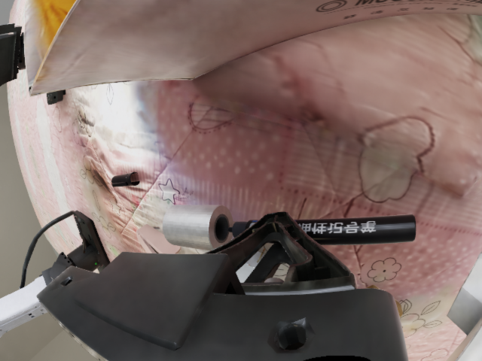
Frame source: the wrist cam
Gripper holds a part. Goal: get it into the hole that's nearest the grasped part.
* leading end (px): [228, 229]
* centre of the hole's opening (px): [222, 228]
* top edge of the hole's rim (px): [222, 216]
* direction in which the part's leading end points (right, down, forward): [-0.81, 0.10, 0.58]
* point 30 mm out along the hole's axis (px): [265, 230]
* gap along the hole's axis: 2 mm
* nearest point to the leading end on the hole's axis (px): [225, 228]
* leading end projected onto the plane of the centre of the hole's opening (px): [225, 229]

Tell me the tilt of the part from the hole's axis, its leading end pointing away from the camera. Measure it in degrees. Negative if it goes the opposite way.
+9.0

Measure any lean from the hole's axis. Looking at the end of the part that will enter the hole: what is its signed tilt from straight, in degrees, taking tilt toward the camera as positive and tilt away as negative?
-9.0°

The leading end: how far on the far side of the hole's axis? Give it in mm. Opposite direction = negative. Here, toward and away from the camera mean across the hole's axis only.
+5

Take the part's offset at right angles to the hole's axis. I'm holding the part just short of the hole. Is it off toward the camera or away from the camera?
It's off away from the camera.

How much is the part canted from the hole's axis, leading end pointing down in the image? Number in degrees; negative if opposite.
+0.1
